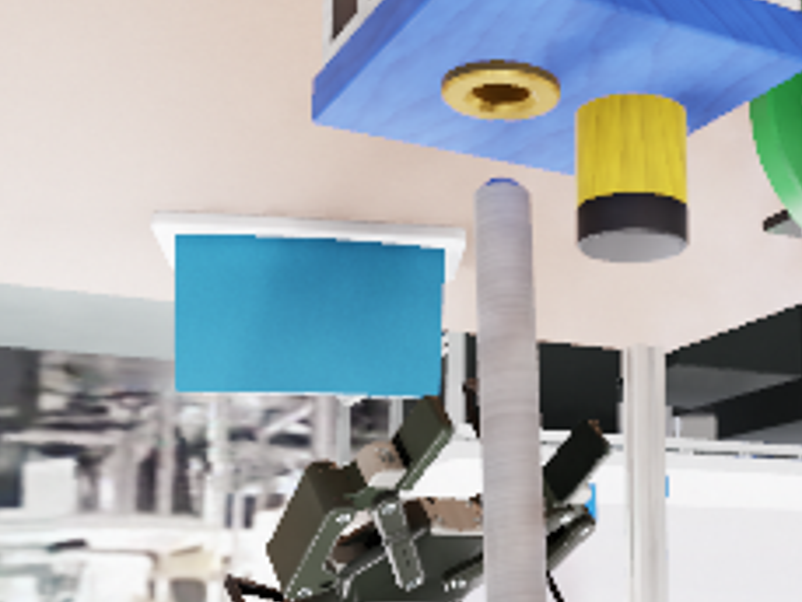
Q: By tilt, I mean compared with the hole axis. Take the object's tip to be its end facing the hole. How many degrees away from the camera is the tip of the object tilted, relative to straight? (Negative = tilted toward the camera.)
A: 6°
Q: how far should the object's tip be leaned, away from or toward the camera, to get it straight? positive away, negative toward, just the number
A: -6°
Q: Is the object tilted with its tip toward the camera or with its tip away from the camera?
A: It's tilted 6° with its tip away from the camera.
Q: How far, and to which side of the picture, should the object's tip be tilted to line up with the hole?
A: 2° to the right
